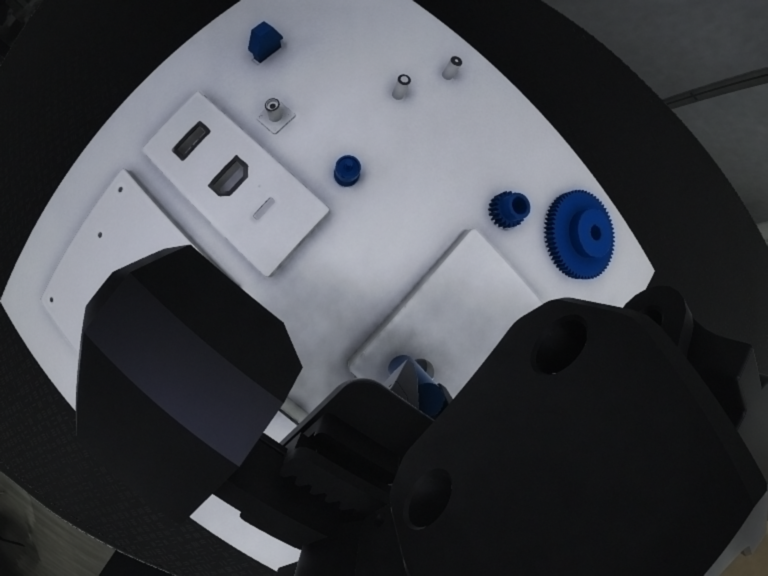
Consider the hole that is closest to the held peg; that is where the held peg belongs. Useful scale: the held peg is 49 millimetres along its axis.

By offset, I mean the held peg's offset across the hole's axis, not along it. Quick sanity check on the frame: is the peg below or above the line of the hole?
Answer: Above
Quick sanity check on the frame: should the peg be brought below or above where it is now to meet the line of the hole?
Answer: Below
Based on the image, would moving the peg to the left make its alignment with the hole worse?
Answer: Yes
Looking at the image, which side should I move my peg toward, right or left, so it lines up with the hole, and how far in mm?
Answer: Right, 10 mm
